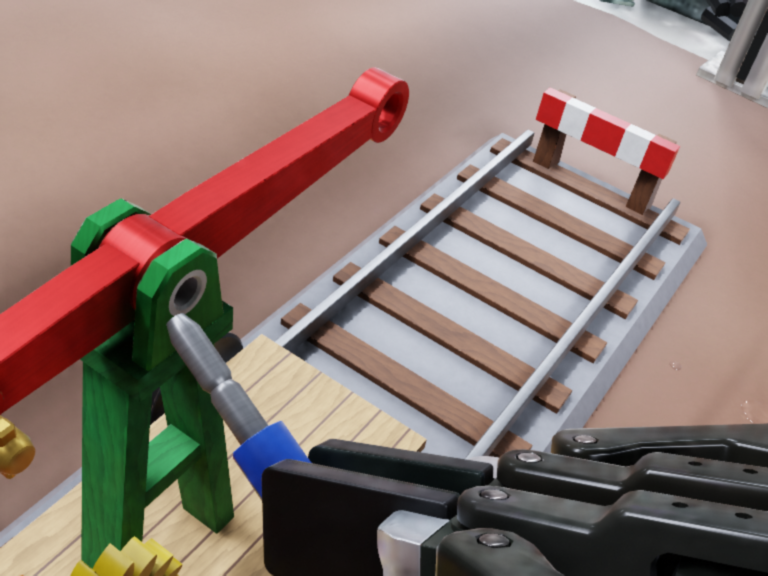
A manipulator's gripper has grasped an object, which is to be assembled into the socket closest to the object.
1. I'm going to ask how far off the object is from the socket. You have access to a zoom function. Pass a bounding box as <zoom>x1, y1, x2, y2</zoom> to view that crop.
<zoom>80, 210, 290, 420</zoom>
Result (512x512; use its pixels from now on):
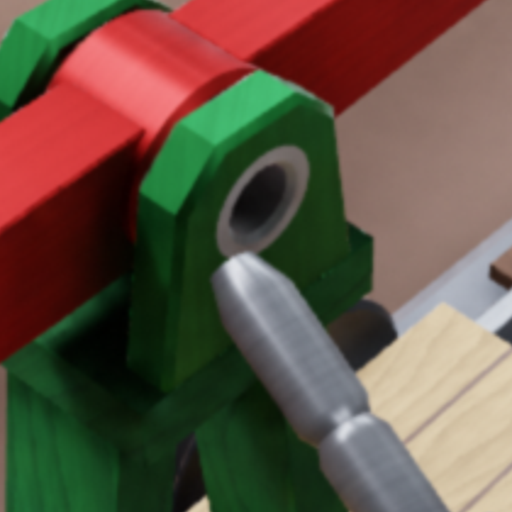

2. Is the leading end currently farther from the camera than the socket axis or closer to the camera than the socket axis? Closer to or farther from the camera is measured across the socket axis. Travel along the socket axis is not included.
closer

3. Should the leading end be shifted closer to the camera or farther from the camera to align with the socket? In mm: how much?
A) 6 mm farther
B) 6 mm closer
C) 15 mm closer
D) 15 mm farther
A

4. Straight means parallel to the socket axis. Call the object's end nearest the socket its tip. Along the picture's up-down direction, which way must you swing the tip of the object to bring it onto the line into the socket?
Downward

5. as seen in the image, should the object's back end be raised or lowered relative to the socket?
it should be raised.

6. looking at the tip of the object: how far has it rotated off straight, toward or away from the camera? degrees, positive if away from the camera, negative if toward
-10°

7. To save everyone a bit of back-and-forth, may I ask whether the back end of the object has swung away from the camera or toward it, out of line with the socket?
Away

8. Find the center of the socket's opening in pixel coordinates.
(262, 202)

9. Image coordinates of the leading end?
(232, 267)

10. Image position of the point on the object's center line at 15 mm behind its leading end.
(325, 403)

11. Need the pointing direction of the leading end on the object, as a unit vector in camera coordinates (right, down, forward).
[-0.59, -0.78, 0.21]

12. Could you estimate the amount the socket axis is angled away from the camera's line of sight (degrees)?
60

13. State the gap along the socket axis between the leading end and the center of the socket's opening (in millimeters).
5

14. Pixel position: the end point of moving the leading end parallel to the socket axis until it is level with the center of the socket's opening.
(194, 242)
